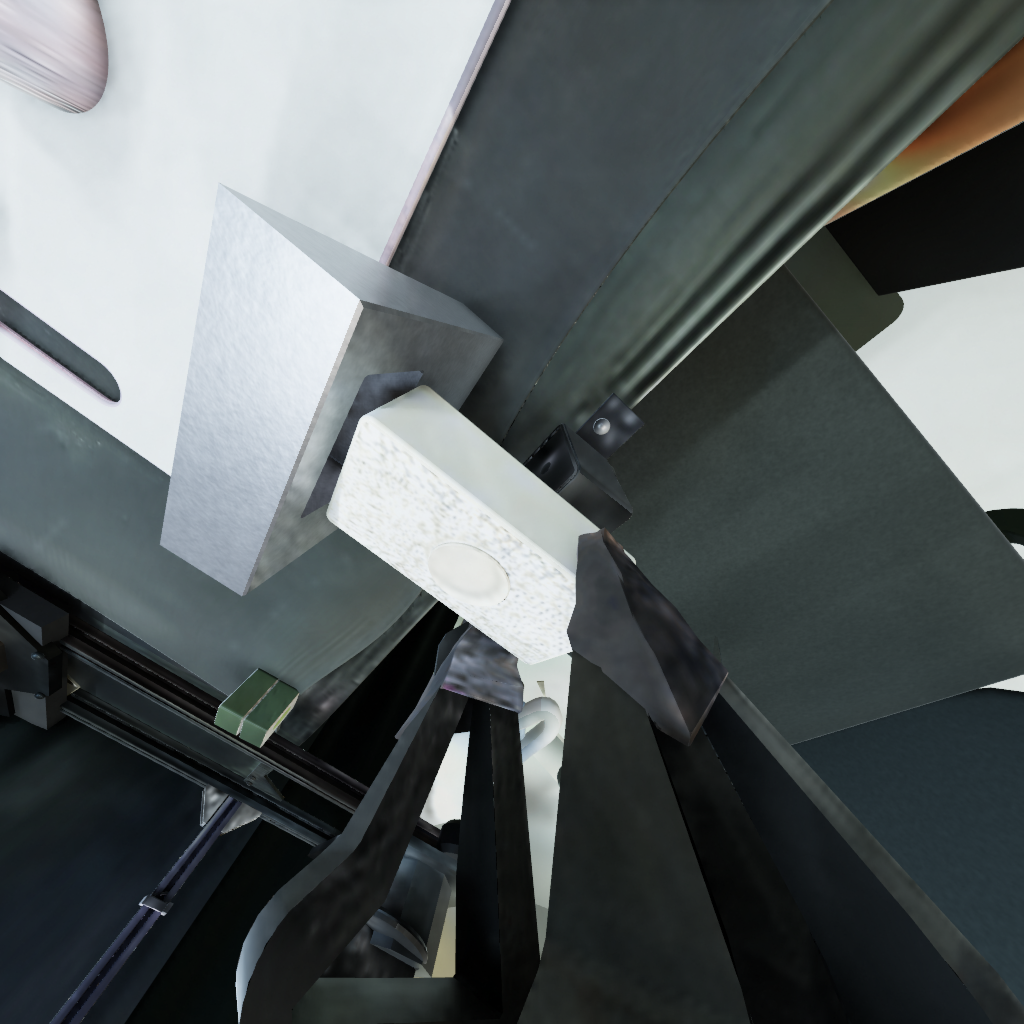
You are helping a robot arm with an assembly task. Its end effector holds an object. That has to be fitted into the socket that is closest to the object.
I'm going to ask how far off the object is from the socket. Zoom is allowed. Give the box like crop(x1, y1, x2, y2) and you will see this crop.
crop(220, 200, 720, 700)
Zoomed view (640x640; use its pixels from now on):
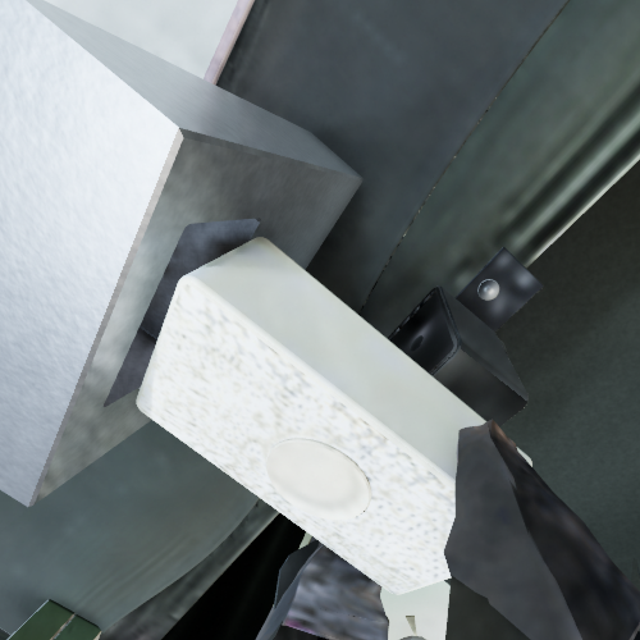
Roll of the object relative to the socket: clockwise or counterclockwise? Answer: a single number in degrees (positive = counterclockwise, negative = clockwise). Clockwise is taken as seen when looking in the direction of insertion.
13
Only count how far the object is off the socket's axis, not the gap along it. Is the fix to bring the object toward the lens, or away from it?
Away from the lens, 2.8 mm.
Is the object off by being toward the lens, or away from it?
Toward the lens, 2.8 mm.
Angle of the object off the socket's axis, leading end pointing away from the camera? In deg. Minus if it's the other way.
-1
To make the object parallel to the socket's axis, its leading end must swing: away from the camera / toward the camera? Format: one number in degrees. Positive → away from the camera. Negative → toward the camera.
1
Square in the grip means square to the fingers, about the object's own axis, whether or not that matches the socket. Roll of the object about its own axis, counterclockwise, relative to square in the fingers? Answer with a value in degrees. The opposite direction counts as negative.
1
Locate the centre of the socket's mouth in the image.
(184, 310)
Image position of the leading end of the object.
(193, 321)
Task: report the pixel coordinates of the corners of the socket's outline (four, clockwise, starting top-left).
(186, 224), (262, 217), (183, 361), (101, 409)
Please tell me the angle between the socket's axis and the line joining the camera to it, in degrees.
71°
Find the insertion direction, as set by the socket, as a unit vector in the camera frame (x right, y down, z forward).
[-0.78, -0.61, -0.14]
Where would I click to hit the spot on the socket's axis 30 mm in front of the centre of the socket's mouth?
(311, 406)
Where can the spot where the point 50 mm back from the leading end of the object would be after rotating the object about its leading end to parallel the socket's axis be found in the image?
(401, 478)
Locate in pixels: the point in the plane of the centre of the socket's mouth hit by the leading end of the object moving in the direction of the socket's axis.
(177, 310)
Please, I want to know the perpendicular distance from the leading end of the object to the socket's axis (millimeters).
2.9 mm
